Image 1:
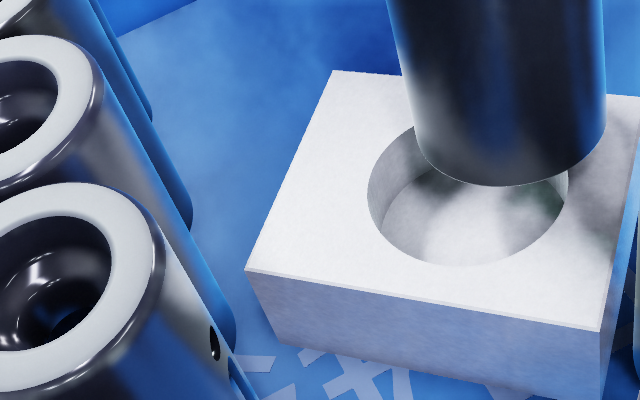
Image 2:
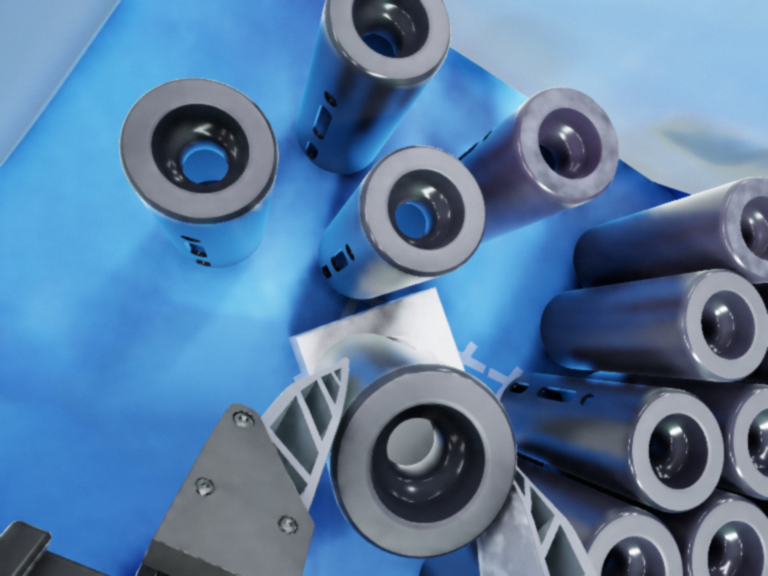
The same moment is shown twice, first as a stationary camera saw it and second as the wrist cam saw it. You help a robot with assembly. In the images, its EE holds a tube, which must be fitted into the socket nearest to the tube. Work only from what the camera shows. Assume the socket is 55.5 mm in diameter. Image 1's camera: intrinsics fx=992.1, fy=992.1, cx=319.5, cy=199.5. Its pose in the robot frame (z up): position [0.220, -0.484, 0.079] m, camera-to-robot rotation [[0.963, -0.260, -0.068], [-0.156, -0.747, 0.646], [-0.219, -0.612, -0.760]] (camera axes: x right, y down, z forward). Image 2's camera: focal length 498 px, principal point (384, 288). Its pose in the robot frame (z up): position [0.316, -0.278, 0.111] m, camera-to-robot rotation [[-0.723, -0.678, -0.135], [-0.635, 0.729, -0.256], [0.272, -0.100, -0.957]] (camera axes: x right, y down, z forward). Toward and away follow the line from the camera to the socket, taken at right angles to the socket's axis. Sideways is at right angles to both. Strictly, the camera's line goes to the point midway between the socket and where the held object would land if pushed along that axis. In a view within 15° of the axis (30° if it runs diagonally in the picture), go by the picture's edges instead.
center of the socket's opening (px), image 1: (465, 183)
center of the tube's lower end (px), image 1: (509, 122)
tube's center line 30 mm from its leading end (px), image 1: (497, 34)
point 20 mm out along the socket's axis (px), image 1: (457, 136)
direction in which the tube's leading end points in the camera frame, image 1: [0.23, 0.70, 0.68]
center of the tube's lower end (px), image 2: (365, 386)
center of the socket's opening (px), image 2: (396, 390)
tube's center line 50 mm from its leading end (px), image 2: (384, 410)
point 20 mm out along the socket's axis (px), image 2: (409, 394)
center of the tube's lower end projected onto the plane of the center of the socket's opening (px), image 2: (361, 385)
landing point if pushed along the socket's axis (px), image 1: (512, 142)
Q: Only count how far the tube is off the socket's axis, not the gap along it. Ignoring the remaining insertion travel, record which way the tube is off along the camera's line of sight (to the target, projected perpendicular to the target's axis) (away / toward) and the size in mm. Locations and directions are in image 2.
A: Toward, 18.7 mm
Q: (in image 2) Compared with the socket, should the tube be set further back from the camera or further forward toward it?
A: Further back
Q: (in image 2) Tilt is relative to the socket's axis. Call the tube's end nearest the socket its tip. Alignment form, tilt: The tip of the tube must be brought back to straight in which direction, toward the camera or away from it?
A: The tip must be brought back 3° toward the camera.
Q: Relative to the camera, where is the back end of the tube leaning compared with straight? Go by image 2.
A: Toward the camera
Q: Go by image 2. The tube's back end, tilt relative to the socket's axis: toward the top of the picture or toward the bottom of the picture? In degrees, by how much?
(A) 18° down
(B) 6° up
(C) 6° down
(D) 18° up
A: C
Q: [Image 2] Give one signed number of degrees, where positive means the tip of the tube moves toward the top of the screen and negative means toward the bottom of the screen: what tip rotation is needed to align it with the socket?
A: -6
